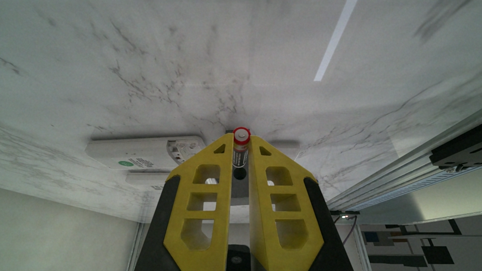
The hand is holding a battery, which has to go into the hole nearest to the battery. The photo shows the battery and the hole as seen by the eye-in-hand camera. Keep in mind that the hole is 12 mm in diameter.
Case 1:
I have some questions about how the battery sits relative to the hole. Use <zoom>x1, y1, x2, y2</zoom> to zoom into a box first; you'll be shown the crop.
<zoom>180, 120, 280, 220</zoom>
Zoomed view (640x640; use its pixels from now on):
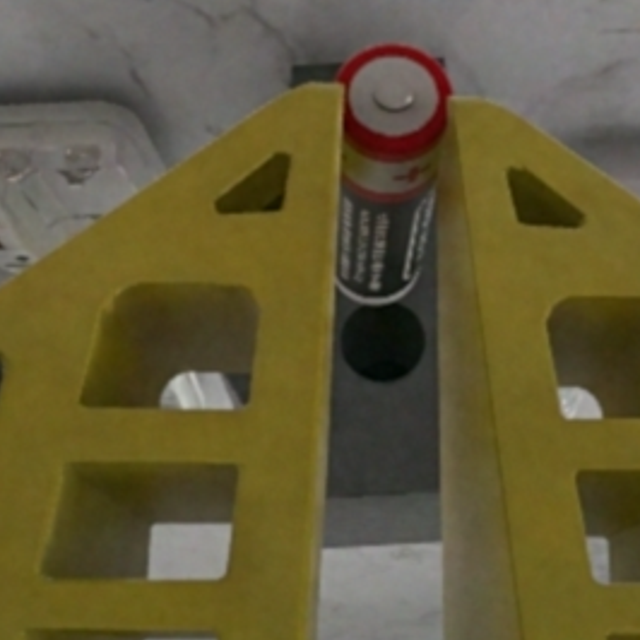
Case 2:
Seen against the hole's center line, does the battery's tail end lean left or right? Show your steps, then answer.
Leading end at (374, 263)
30 mm back along its center line: (386, 159)
If it were straight, that would be at (365, 137)
The difference has a component of 18.8 px right
At about 10.75 px/mm, that's 18.8 / 10.75 = 1.7 mm
Its tail end leans asin(1.7 / 30) = 3° that way, so its leading end points left
So: right
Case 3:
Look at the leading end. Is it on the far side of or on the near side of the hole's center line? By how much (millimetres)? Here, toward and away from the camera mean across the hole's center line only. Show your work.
Leading end at (374, 263), hole at (382, 340)
Gap along the axis ≈ 34.3 mm
Pushed straight in, it lands at (380, 361)
Its miss has a component of 20.5 px to the near side
Scale that way ≈ 6.94 px/mm
Offset = 20.5 / 6.94 = 3.0 mm
So: near side, 3.0 mm
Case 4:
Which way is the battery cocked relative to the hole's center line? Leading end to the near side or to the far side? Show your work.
If it were straight, the battery would be seen about 23° from end-on
It's seen about 19° from end-on
Its tail end leans 23 - 19 = 4° to the near side, so its leading end points to the far side
So: far side
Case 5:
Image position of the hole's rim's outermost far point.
(380, 299)
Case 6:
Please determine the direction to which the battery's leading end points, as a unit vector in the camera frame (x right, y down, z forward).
[-0.05, 0.44, 0.90]
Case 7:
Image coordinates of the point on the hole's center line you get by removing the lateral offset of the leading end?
(376, 239)
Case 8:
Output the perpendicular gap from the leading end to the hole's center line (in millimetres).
3.0 mm
